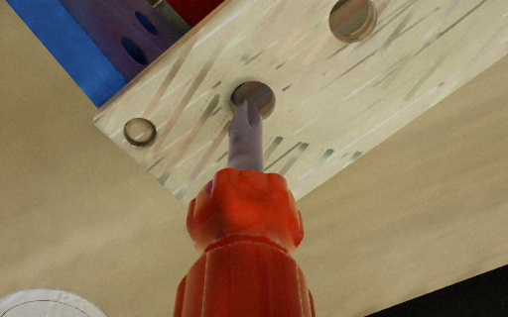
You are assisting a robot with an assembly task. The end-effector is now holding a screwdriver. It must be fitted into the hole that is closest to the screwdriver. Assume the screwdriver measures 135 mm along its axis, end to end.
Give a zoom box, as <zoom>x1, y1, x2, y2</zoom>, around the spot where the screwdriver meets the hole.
<zoom>200, 40, 300, 140</zoom>
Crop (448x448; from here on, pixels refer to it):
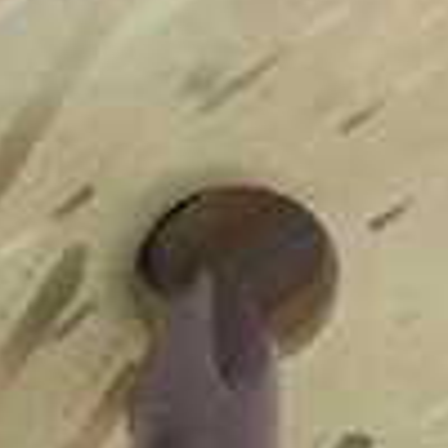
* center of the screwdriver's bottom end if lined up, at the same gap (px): (242, 311)
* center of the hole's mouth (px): (237, 281)
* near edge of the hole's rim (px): (221, 187)
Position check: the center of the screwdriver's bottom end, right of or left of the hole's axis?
left
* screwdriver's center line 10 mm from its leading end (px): (204, 362)
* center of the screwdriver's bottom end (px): (205, 298)
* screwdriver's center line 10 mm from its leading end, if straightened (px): (214, 359)
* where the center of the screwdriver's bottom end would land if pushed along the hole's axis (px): (200, 268)
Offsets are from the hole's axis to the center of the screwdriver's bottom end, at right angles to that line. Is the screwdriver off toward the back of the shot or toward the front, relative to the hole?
Toward the front
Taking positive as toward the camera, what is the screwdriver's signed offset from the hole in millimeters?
+1.5 mm
